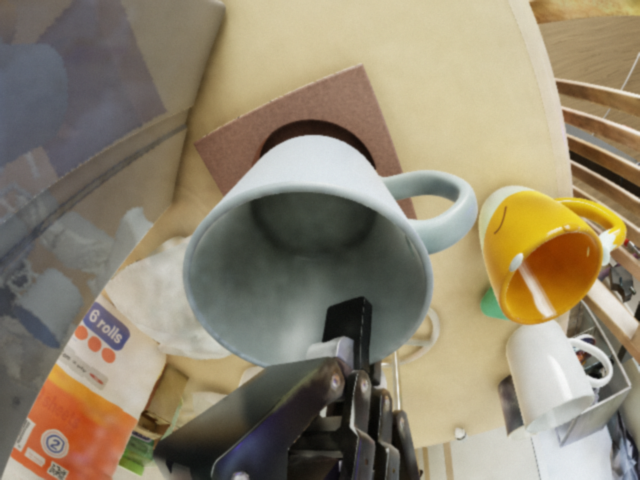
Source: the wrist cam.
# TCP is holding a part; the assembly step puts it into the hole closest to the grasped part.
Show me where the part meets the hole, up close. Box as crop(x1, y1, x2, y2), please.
crop(120, 90, 490, 460)
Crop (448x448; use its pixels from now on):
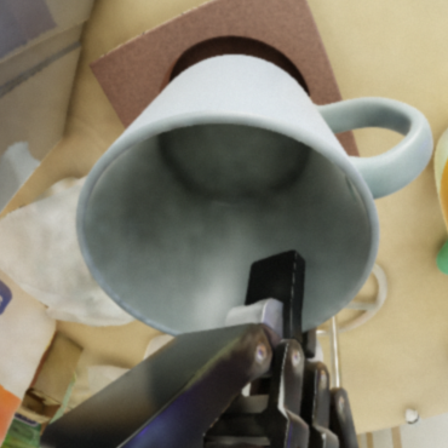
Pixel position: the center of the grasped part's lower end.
[235, 133]
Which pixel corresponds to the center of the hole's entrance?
[233, 112]
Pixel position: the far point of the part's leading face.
[216, 197]
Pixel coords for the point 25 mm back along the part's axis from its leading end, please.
[233, 157]
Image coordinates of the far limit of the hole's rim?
[215, 175]
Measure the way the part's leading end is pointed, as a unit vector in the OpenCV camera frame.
[0.02, -0.52, 0.85]
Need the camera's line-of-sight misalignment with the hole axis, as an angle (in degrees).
24°
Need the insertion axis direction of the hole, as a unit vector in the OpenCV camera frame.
[0.10, -0.55, 0.83]
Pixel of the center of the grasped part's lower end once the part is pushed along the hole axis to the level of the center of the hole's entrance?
[240, 113]
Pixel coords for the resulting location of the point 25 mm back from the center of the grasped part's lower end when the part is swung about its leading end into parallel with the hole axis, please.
[228, 158]
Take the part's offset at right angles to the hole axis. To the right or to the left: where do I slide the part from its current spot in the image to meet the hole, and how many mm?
To the left, 3.8 mm
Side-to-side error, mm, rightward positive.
3.8 mm
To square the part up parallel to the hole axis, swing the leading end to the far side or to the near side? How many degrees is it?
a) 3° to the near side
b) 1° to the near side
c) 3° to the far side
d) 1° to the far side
a
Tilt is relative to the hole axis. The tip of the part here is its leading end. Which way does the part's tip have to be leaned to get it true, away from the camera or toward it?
Toward
